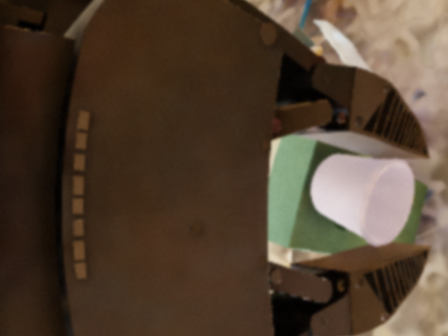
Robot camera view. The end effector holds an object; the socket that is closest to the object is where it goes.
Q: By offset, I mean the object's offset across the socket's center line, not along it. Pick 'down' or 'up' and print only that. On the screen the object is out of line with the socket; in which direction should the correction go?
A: down
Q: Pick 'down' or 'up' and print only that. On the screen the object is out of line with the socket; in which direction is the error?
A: up
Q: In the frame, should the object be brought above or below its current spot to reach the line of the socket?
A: Below
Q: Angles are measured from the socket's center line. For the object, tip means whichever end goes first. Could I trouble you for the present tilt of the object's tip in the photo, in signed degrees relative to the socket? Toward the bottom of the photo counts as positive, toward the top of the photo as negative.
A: -5°
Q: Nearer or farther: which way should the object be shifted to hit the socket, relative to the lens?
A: Farther
